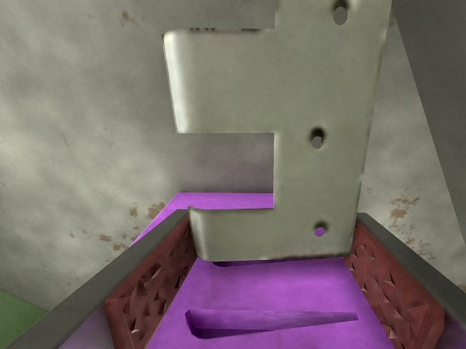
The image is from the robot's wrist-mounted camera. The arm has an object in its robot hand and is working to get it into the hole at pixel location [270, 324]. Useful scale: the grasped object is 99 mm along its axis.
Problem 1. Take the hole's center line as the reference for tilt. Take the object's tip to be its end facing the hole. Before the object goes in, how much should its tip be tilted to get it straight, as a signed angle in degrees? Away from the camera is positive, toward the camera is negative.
+10°
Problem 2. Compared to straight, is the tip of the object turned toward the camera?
Yes
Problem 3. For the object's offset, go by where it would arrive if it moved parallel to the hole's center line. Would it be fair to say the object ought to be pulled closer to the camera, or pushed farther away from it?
pulled
